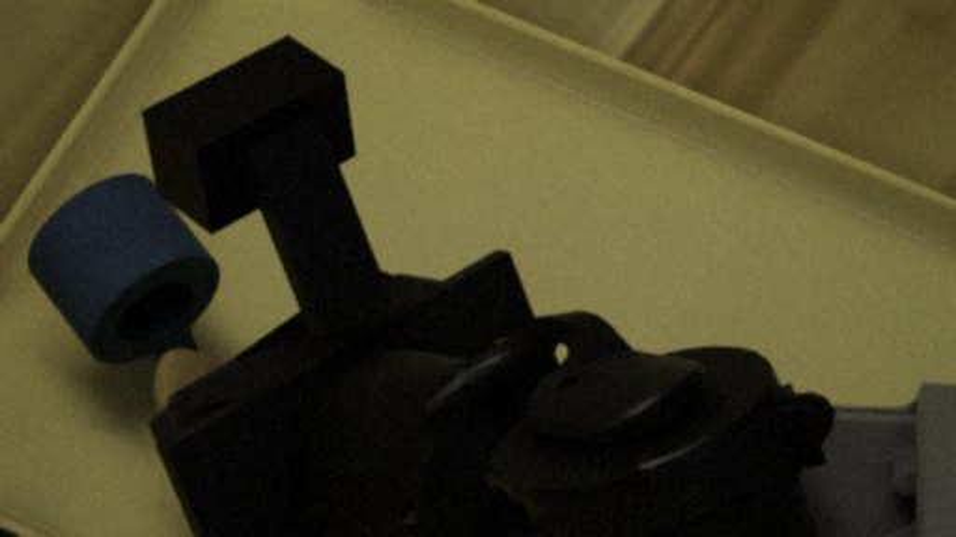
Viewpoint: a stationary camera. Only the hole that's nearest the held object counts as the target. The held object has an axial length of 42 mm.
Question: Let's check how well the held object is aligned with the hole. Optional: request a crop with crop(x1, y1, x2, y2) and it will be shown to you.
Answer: crop(70, 220, 260, 410)
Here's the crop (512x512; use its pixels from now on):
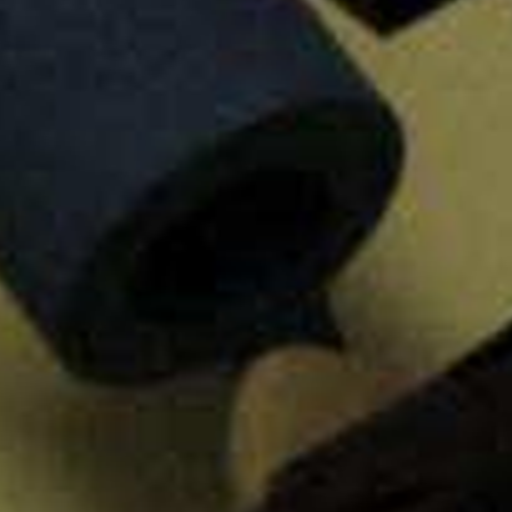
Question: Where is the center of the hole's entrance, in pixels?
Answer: (233, 244)
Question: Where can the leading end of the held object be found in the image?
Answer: (267, 357)
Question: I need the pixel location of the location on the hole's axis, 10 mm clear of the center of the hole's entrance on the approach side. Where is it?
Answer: (287, 316)
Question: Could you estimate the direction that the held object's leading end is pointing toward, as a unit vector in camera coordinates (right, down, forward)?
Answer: [-0.52, -0.76, 0.40]
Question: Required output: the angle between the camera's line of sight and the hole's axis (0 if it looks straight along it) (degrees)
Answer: 63 degrees
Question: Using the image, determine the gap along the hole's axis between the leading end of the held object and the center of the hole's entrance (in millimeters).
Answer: 11.3 mm
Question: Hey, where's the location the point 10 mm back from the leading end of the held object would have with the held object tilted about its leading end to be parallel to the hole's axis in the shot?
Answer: (322, 429)
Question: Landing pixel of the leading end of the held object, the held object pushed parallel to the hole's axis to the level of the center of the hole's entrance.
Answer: (206, 276)
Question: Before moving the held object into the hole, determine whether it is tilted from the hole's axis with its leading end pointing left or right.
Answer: right
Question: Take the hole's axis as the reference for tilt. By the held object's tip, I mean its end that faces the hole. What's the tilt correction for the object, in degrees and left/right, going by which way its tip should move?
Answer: 5° left
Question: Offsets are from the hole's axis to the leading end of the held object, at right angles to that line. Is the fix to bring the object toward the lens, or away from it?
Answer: Toward the lens, 2.0 mm.
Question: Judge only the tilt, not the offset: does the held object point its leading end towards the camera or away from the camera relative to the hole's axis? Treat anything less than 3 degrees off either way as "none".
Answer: none
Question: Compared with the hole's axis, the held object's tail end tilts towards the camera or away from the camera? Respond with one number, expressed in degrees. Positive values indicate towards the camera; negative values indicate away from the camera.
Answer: -1
